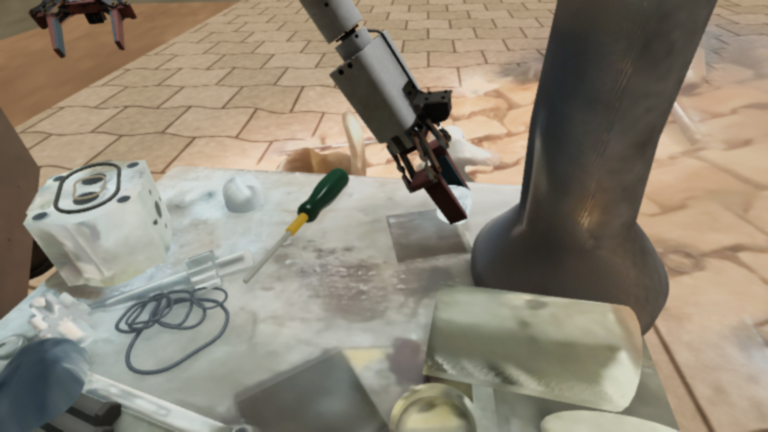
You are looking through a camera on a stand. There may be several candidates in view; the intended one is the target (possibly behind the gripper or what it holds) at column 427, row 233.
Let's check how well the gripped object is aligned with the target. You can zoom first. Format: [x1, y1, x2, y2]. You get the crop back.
[350, 130, 570, 350]
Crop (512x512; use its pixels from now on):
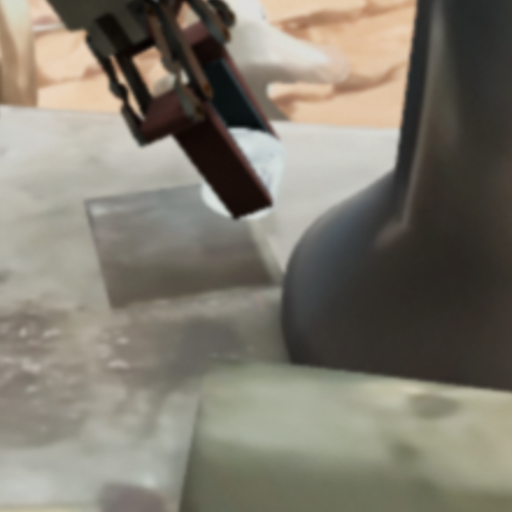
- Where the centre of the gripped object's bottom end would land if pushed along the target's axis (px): (238, 209)
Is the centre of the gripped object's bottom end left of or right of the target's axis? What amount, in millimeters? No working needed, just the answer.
Right, 27.8 mm
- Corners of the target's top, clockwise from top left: (81, 197), (237, 178), (291, 288), (112, 312)
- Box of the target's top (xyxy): [81, 178, 291, 312]
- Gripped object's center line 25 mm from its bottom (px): (246, 153)
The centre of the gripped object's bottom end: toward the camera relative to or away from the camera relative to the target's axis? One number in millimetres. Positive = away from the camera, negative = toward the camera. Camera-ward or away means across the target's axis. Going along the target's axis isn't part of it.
26.8
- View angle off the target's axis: 50 deg
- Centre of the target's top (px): (179, 240)
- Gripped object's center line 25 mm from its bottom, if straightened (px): (243, 153)
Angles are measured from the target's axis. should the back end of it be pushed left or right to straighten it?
left
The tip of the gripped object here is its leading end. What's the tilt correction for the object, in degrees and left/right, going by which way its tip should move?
4° right
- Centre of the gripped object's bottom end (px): (239, 194)
